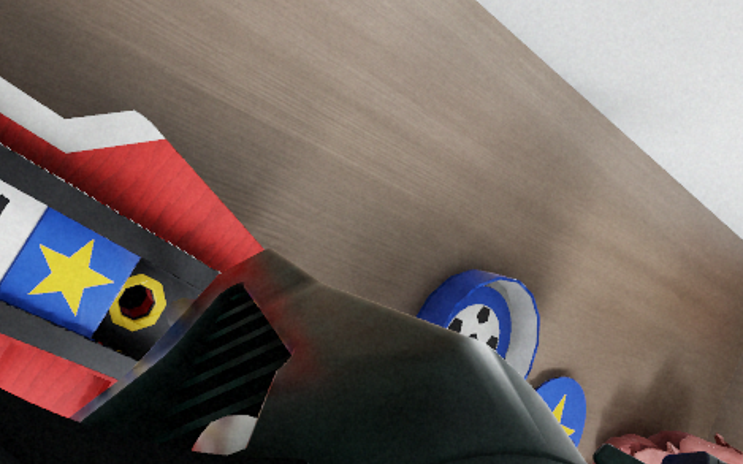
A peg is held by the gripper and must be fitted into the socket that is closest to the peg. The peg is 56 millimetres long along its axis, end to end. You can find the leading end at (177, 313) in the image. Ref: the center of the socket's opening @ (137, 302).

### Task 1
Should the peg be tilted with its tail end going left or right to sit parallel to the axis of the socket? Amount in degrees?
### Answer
Can't tell exactly from this view: somewhere between 35° left and 1° right. A closer look or another angle would help.
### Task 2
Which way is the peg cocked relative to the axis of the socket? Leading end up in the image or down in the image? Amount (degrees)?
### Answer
Hard to tell from this view: somewhere between 14° up and 22° down. I'd look again from closer, or from another side.
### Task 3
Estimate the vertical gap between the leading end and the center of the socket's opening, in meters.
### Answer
0.012
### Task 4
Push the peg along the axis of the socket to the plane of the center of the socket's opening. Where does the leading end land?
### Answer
(166, 301)
